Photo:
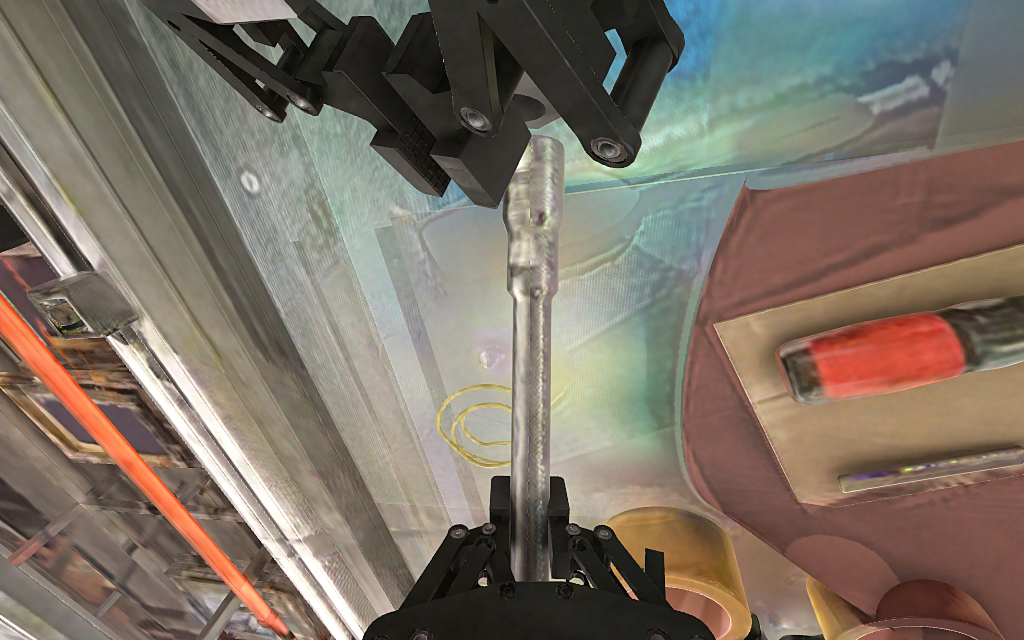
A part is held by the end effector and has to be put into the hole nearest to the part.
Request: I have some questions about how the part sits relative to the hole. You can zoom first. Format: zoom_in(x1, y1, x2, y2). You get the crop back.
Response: zoom_in(360, 10, 710, 360)
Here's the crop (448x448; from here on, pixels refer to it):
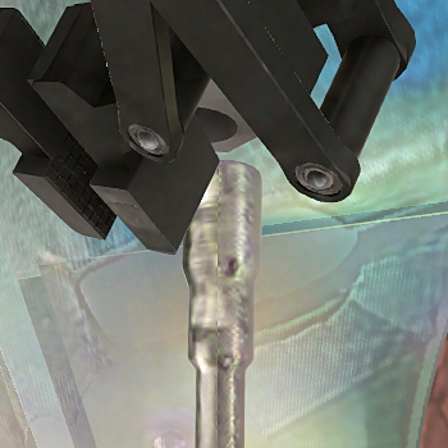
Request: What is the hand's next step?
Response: Tilt the part's back end 3 degrees to the left and 7 degrees further from the camera, pivoting on its leading end. Move the part 8.9 mm to the left and 2.2 mm further from the camera. Then push it straight in.
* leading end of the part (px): (222, 177)
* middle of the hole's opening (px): (197, 126)
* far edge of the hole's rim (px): (197, 143)
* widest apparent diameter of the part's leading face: 78 px
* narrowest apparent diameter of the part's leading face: 36 px
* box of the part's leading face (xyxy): [183, 158, 262, 194]
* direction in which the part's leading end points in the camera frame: [0.01, -1.00, 0.06]
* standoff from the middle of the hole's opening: 15.6 mm
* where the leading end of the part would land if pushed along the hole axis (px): (226, 125)
